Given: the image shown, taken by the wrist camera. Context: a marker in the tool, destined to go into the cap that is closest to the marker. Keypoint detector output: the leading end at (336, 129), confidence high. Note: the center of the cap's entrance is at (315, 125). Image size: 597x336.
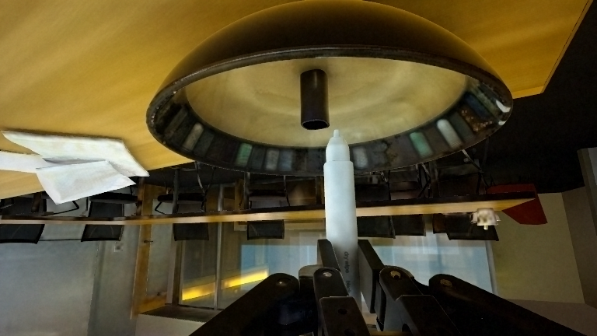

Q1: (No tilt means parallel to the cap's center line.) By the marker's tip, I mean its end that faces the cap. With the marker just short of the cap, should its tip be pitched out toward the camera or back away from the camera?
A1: Out toward the camera
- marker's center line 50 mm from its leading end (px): (340, 204)
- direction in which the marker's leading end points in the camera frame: [0.00, -0.94, 0.34]
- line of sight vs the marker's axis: 63°
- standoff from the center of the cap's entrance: 2.5 mm
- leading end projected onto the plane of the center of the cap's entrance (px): (336, 126)
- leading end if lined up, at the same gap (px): (315, 128)
